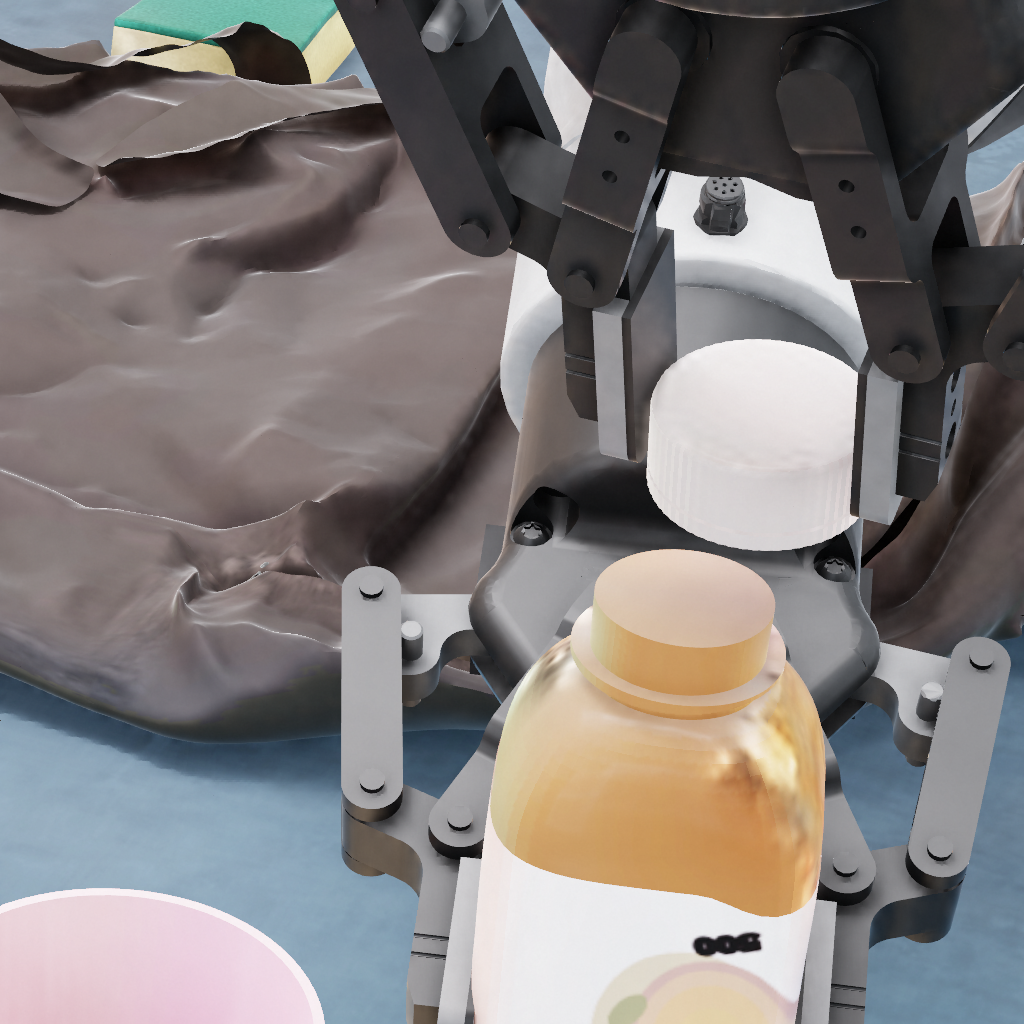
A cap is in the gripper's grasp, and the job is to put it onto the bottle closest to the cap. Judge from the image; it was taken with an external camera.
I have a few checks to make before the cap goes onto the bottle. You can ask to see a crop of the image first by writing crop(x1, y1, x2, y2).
crop(470, 310, 970, 810)
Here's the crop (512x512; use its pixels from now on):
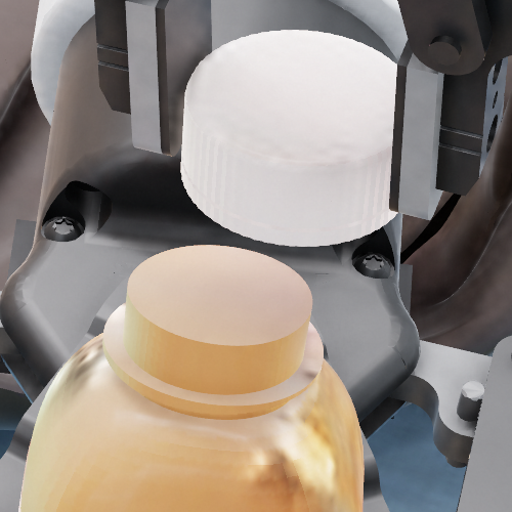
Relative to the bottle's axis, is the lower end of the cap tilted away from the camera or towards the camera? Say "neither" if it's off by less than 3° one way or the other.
Away
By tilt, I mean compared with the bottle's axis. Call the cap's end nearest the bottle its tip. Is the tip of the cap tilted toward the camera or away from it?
away
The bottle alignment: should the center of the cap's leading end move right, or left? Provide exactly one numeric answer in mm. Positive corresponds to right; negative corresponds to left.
-10.1
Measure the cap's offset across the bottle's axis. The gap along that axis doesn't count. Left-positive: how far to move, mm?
10.1 mm
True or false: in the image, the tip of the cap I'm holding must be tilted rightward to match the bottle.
False
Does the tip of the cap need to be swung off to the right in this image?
No.
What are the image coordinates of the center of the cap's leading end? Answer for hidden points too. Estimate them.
(295, 175)
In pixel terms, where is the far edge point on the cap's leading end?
(303, 106)
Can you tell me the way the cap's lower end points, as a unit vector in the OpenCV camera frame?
[-0.02, 0.78, 0.62]
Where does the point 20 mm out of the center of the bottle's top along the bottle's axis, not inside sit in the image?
(232, 194)
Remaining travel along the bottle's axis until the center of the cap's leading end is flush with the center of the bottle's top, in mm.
25.1 mm
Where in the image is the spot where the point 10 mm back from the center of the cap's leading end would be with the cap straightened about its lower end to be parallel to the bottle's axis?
(302, 123)
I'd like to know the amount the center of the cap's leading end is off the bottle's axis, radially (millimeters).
10.1
